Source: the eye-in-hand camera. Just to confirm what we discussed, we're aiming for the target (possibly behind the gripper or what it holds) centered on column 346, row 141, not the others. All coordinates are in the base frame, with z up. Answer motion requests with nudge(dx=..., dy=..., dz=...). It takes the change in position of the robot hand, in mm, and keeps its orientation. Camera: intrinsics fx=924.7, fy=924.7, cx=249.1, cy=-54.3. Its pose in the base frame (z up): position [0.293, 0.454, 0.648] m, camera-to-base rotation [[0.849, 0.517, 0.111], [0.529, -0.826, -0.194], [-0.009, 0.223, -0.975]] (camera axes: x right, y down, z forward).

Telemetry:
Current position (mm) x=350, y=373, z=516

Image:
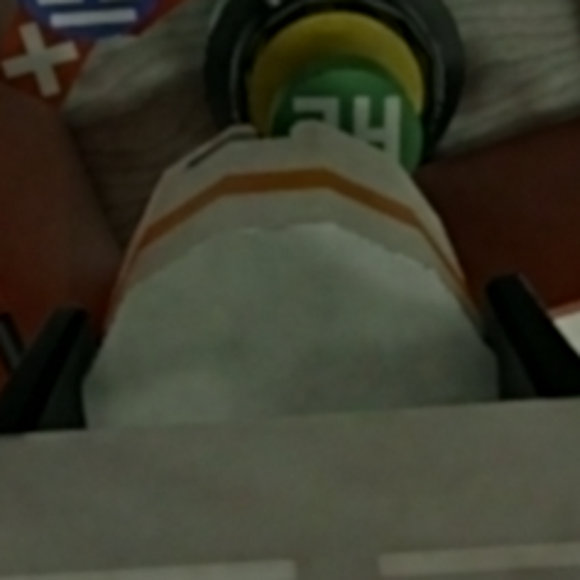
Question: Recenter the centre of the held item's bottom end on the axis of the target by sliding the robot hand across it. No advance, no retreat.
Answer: nudge(dx=1, dy=24, dz=0)

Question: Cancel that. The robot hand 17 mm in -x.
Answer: nudge(dx=-17, dy=0, dz=0)
